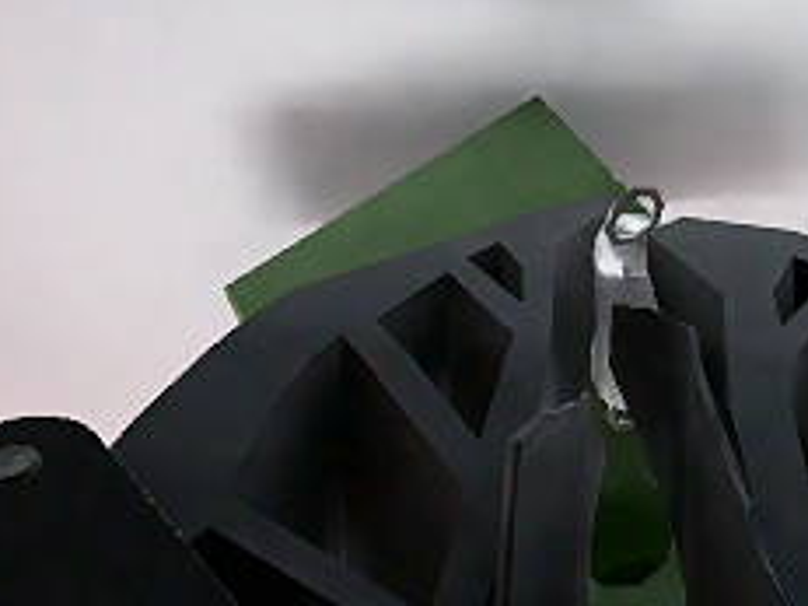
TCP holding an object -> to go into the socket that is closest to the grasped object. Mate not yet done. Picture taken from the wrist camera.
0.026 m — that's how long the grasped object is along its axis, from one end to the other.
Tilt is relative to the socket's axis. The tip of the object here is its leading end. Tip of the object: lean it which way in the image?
Right
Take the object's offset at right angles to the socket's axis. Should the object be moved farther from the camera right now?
No
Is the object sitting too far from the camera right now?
Yes
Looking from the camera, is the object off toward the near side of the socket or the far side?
Far side
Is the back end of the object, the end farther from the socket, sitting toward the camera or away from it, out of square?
Away from it
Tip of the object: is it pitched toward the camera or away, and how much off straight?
Toward, 11°
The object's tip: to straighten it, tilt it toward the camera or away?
Away, by 11°.
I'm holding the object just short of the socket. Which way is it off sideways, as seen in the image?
Right.
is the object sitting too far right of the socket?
yes
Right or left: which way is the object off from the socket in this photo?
It's off to the right.
